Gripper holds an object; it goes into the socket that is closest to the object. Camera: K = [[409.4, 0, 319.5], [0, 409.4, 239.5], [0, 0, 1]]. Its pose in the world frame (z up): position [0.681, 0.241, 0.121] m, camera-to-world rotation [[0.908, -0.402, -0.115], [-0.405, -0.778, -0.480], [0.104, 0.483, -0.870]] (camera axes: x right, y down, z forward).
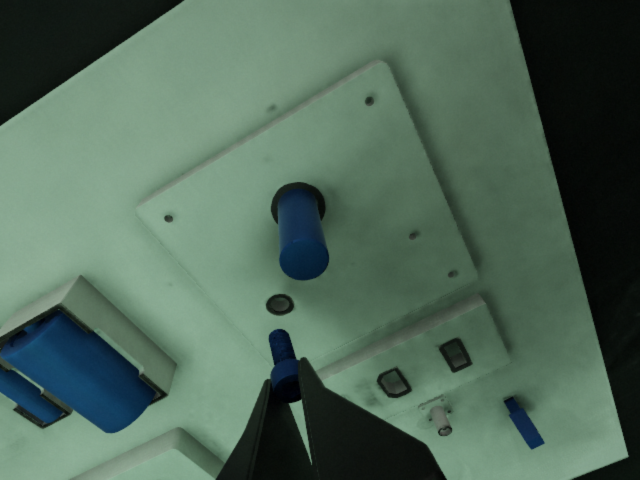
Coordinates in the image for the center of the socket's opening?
(280, 305)
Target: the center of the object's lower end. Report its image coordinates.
(278, 337)
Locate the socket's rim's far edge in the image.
(280, 312)
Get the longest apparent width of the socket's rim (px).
19 px
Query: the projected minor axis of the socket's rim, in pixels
15 px
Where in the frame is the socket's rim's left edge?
(270, 305)
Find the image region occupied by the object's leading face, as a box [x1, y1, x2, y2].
[268, 328, 289, 345]
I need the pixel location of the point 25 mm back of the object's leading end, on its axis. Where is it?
(290, 382)
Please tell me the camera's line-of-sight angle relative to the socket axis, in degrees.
37.9 deg
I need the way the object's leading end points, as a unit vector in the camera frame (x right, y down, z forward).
[-0.25, -0.41, 0.88]
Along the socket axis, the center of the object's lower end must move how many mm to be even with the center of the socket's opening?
29.2 mm
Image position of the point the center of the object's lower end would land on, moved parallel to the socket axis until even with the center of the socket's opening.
(277, 292)
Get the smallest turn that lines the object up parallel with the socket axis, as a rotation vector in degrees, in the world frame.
[0, -9, 0]
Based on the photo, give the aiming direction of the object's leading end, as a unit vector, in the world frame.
[-0.16, 0.00, -0.99]
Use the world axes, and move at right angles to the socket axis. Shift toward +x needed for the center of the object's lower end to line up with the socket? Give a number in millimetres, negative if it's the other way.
-2.2
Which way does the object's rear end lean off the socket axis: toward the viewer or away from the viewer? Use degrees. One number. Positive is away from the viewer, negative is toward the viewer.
-4.2
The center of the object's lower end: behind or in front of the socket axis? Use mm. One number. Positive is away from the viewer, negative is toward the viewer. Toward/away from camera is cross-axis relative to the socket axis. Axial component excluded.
-7.0
